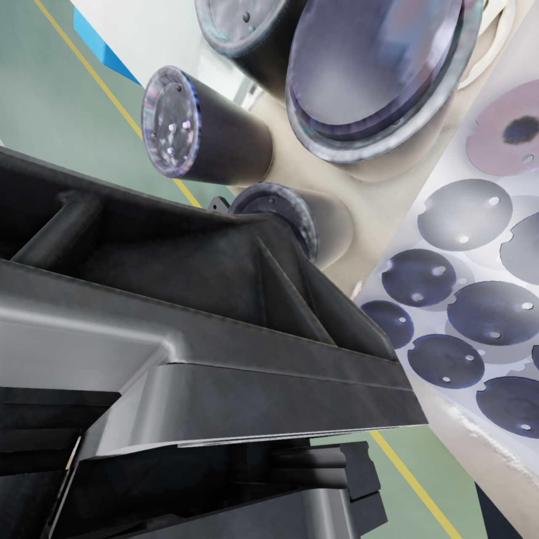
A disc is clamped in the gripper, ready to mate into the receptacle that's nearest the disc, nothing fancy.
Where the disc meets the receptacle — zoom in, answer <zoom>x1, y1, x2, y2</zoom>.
<zoom>180, 160, 390, 370</zoom>
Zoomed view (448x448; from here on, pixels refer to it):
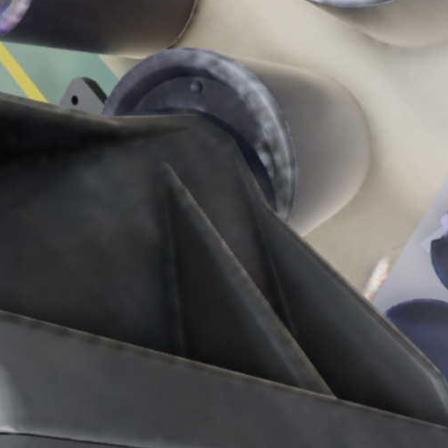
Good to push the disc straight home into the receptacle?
No. Swing the disc's tail end 5° toward the top of the picture and 3° to the far side, pivoting on its leading end. Move the disc 10.1 mm toward the top of the picture and 1.7 mm to the far side. Then push it straight in.
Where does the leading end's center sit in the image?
[180, 211]
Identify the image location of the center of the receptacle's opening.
[177, 176]
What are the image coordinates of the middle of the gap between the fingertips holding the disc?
[139, 203]
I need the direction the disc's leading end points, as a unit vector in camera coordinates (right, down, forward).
[0.48, -0.30, 0.82]
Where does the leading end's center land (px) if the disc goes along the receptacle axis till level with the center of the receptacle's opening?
[191, 207]
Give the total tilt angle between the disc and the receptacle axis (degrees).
5
